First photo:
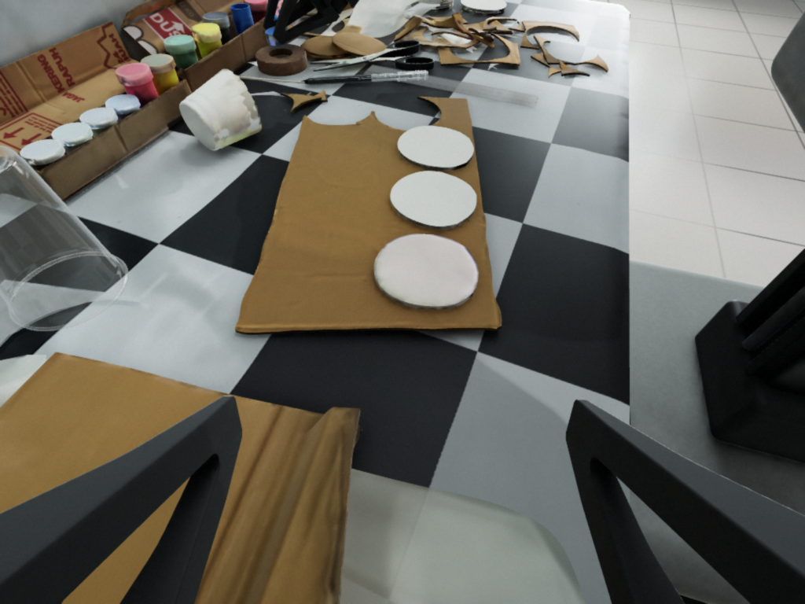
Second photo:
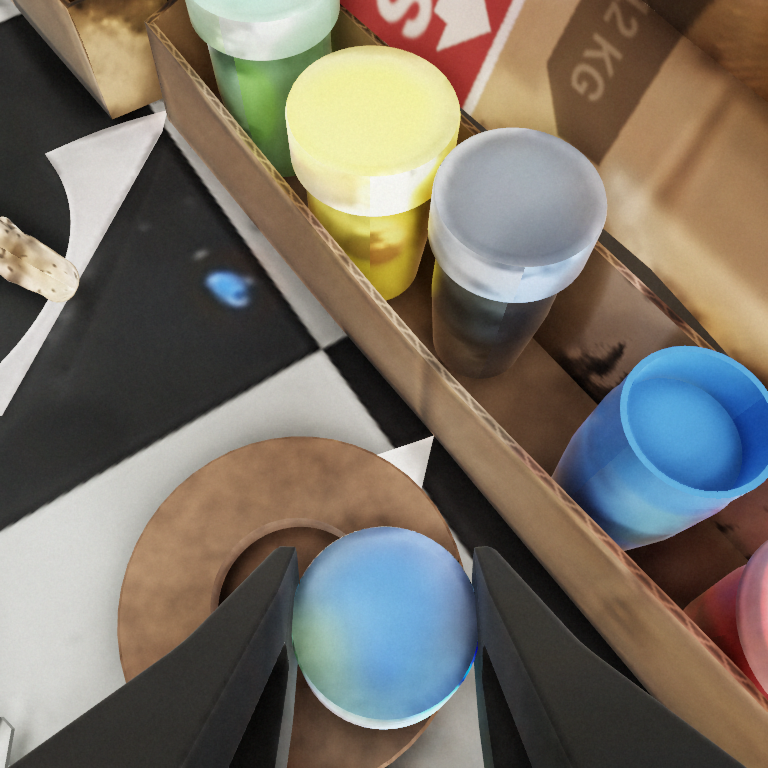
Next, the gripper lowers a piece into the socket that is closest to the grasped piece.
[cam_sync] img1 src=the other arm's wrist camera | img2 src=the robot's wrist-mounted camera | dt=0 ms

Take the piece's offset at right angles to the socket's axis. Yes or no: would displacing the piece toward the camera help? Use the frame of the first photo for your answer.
Yes

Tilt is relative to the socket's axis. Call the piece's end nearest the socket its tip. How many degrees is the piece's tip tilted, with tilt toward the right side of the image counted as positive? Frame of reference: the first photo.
6°

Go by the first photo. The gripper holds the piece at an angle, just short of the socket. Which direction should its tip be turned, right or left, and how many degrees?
Left, 6 degrees
